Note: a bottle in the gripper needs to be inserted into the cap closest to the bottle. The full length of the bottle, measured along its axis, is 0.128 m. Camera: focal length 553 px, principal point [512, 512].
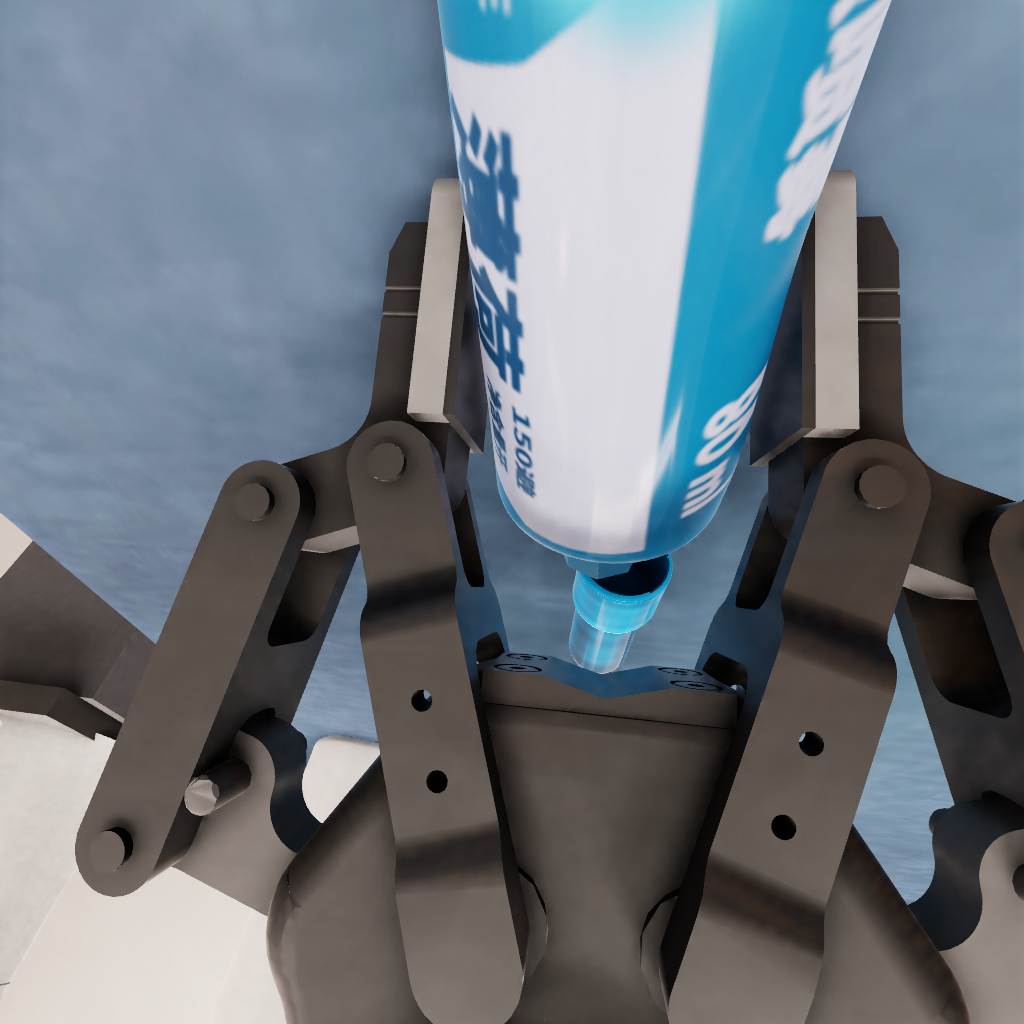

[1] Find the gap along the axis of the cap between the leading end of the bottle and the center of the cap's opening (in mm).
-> 5 mm
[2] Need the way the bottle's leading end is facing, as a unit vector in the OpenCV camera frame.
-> [0.06, 0.64, 0.76]
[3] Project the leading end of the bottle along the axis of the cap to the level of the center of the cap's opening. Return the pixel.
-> [596, 557]
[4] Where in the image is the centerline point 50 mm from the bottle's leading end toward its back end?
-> [616, 365]
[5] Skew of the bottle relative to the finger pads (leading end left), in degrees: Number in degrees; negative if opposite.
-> 0
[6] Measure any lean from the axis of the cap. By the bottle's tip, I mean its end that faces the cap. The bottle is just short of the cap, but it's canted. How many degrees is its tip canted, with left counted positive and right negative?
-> -5°
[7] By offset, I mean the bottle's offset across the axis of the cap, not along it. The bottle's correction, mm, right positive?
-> 7 mm
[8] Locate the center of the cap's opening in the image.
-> [625, 558]
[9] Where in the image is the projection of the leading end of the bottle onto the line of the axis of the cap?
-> [628, 547]
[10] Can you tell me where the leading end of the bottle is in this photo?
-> [599, 545]
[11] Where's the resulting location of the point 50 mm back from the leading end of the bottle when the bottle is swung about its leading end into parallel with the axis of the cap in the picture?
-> [641, 366]
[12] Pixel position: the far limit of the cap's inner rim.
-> [633, 527]
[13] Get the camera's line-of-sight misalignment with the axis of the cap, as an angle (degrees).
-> 37°
